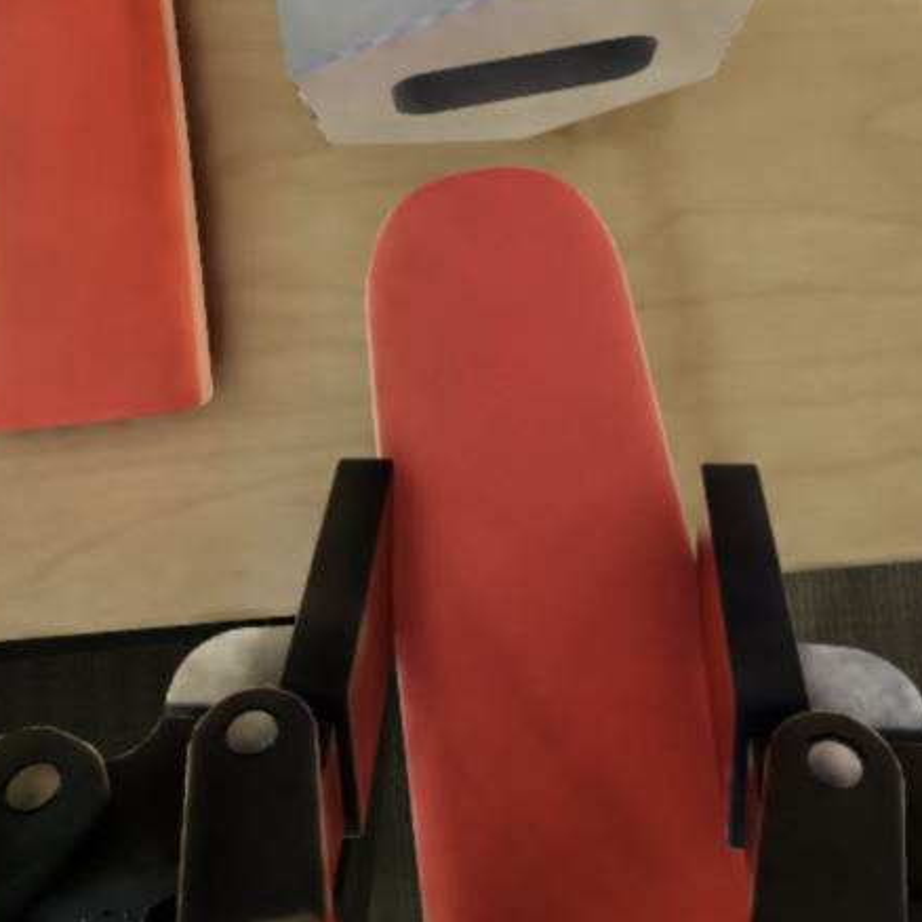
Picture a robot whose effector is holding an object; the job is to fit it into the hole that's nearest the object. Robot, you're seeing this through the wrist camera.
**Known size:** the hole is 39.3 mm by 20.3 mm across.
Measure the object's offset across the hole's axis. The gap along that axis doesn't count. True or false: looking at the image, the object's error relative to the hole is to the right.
False
